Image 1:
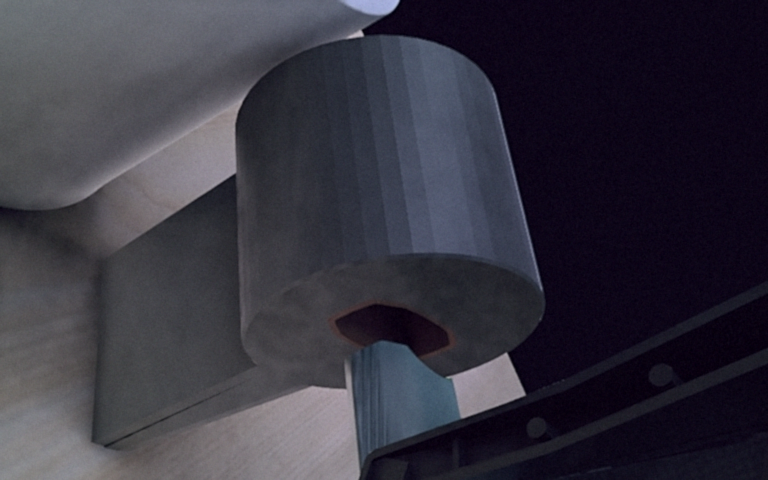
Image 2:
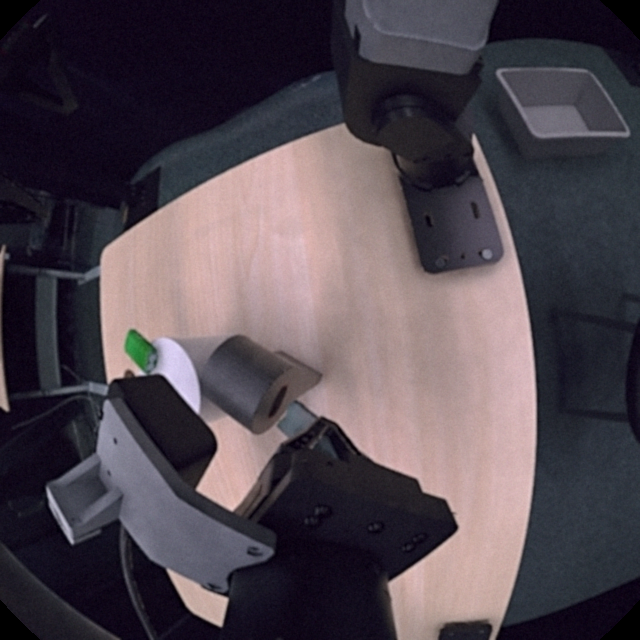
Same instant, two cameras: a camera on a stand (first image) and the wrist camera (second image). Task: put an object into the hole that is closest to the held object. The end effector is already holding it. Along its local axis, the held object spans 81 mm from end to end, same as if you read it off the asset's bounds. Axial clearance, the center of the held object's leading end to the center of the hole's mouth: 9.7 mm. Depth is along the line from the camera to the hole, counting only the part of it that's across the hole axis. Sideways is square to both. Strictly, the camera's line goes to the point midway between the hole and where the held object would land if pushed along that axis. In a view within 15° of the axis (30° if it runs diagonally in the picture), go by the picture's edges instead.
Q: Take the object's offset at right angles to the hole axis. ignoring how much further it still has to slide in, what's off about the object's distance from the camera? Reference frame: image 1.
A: it's too close

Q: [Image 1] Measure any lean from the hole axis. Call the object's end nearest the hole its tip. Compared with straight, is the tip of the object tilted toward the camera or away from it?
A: The tip is tilted 9° away from the camera.

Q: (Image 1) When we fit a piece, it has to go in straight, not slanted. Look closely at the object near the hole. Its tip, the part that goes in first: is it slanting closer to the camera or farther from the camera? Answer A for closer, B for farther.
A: B

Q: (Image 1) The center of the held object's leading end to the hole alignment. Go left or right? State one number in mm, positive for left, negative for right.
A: 0.2

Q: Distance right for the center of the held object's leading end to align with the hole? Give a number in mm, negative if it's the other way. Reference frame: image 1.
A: -0.2
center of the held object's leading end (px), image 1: (401, 375)
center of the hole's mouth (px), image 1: (395, 333)
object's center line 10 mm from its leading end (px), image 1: (409, 426)
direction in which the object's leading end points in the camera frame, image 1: [-0.12, -0.75, 0.65]
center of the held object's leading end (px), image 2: (287, 413)
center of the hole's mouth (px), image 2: (278, 402)
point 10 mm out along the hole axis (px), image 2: (289, 409)
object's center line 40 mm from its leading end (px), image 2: (331, 452)
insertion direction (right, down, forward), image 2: [-0.84, -0.42, 0.34]
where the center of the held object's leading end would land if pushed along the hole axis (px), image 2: (275, 405)
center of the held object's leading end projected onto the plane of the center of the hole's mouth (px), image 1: (395, 326)
